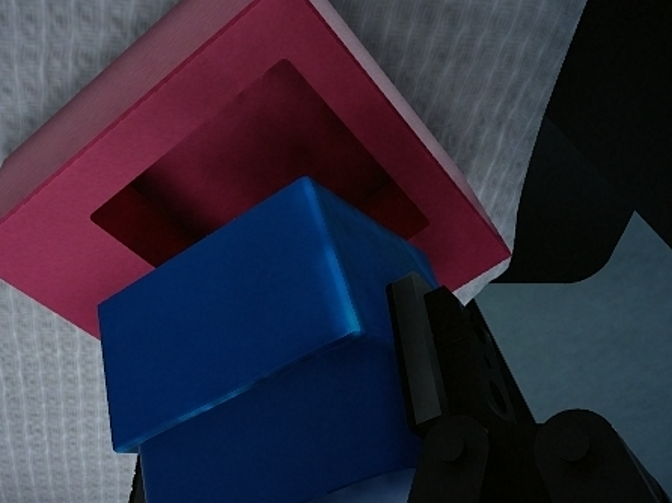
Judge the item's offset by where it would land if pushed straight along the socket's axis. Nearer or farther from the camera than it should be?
farther
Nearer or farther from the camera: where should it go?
nearer
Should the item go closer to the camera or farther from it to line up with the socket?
Closer
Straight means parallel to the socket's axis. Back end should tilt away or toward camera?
toward
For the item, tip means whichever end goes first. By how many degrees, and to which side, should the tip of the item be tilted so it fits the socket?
6° to the right
